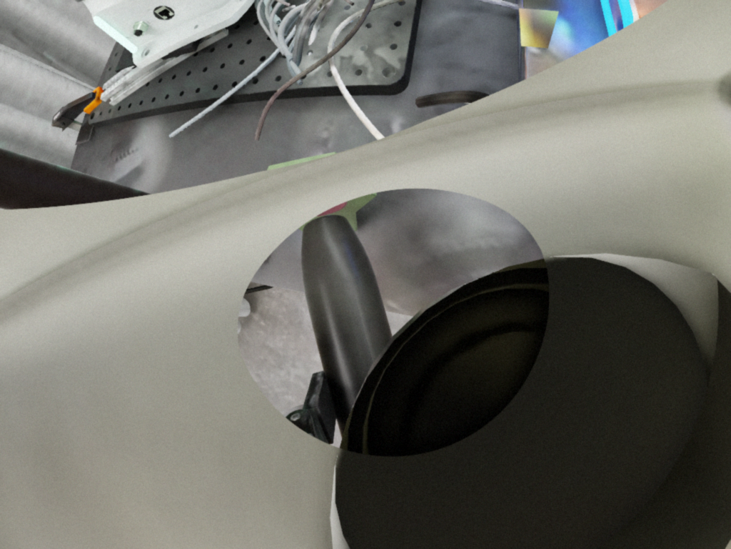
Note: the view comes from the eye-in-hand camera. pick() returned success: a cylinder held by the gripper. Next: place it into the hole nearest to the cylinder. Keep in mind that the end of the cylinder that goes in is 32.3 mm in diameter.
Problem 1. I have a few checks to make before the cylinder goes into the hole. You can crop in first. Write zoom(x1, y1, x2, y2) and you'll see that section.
zoom(130, 120, 420, 410)
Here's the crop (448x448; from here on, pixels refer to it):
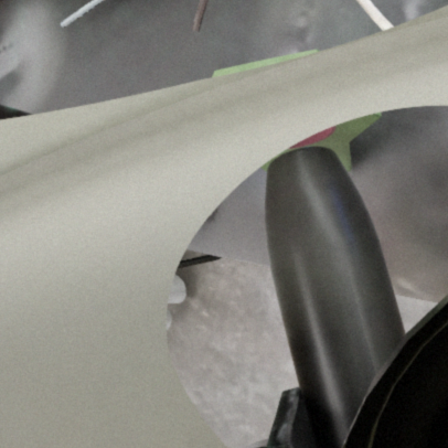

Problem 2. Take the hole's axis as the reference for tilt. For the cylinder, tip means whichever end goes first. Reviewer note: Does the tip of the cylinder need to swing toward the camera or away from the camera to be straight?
The tip needs to swing 4° toward the camera.

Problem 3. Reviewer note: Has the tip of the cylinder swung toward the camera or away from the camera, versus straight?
The tip has swung 4° away from the camera.

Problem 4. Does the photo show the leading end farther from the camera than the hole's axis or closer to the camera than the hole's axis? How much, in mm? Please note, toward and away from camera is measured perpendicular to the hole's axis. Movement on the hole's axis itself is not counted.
closer, 1.8 mm

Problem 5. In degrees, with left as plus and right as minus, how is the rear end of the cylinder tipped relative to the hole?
-5°

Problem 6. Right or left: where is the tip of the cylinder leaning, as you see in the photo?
left

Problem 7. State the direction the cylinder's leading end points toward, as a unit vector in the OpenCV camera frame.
[-0.26, -0.95, 0.19]

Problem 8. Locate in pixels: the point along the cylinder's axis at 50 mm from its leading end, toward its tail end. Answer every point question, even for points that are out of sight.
(335, 294)

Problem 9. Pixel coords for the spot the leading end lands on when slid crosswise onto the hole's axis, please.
(292, 161)

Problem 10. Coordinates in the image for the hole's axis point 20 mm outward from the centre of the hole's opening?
(295, 187)

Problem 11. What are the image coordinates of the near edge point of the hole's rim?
(286, 118)

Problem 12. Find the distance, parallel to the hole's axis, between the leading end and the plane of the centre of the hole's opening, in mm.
10.5 mm

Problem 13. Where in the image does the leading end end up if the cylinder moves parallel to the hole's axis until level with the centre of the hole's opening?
(296, 131)

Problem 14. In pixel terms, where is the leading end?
(300, 159)

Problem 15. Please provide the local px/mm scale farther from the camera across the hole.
0.9

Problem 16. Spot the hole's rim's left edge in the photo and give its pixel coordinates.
(243, 141)

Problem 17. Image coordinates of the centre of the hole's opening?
(288, 134)
